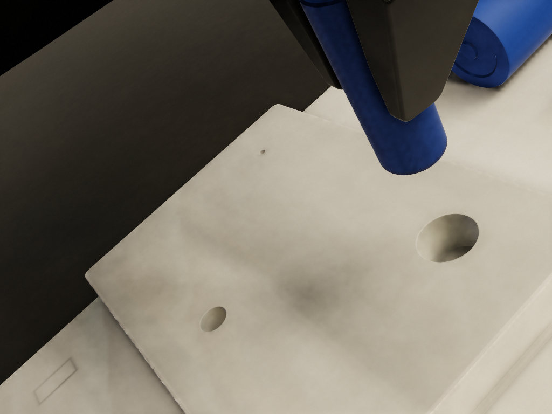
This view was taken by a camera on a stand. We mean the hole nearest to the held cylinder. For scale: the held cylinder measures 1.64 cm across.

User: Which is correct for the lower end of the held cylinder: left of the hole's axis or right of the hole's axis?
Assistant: Right
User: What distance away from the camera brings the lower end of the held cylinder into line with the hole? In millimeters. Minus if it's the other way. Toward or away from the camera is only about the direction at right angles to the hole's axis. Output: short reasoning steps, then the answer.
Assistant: Leading end at [412, 148], hole at [446, 237]
Gap along the axis ≈ 33.2 mm
Pushed straight in, it lands at [455, 240]
Its miss has a component of 6.9 px towards the camera
Scale that way ≈ 2.68 px/mm
Offset = 6.9 / 2.68 = 2.6 mm
So: +2.6
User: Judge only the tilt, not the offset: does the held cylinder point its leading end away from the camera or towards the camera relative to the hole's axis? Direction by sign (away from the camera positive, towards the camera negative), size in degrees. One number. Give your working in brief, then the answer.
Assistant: If it were straight, the held cylinder would be seen about 54° from end-on
It's seen about 45° from end-on
Its top leans 54 - 45 = 9° towards the camera, so its leading end points away from the camera
So: +9
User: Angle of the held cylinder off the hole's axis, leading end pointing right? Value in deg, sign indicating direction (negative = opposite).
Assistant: -1
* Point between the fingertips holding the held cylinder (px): [390, 92]
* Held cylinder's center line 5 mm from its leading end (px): [406, 134]
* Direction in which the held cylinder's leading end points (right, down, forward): [0.43, 0.58, 0.69]
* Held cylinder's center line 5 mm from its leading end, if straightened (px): [405, 133]
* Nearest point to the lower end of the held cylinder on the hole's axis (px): [403, 146]
